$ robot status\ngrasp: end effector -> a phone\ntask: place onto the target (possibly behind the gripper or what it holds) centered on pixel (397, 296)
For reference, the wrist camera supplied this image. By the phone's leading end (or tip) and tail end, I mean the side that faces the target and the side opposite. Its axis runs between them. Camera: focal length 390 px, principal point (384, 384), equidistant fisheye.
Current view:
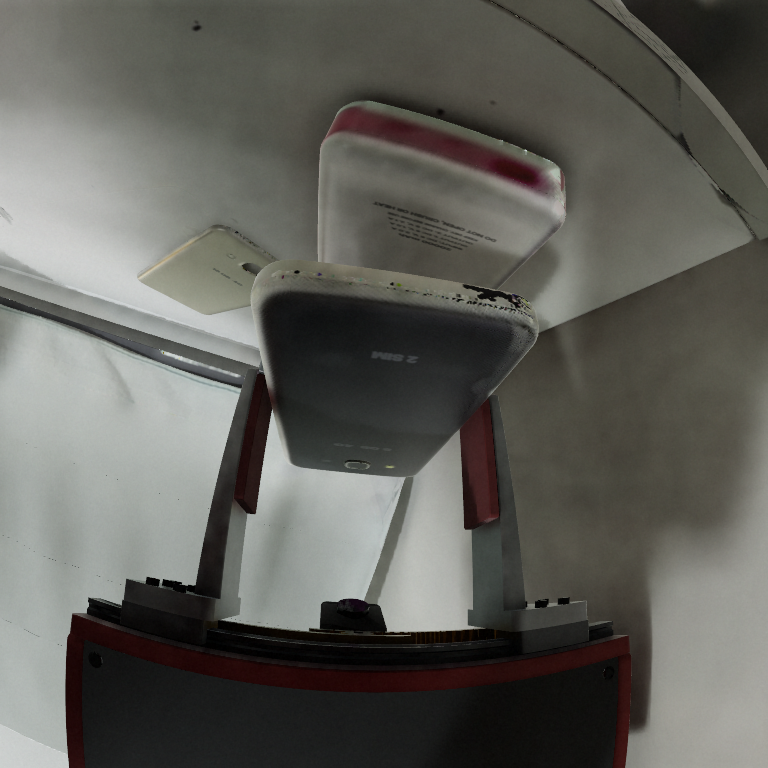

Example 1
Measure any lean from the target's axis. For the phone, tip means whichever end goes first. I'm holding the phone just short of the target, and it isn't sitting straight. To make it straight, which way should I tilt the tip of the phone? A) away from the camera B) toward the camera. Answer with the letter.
B
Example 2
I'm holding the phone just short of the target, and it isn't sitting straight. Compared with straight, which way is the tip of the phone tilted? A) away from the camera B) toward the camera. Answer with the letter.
A
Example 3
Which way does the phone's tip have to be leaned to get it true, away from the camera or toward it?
Toward
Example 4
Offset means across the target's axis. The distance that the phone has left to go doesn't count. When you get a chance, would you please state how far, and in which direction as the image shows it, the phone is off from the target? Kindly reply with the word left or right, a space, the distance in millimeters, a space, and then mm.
left 1.3 mm
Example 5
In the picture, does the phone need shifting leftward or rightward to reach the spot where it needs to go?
It needs shifting rightward.
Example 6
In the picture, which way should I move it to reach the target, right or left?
right
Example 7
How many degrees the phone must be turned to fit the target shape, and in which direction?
2° clockwise
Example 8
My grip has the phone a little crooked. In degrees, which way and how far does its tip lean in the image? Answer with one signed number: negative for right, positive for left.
9°
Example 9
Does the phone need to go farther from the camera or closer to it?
Farther from the camera, by 3.2 mm.
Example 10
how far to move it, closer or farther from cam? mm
farther, 3.2 mm
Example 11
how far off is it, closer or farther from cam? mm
closer, 3.2 mm
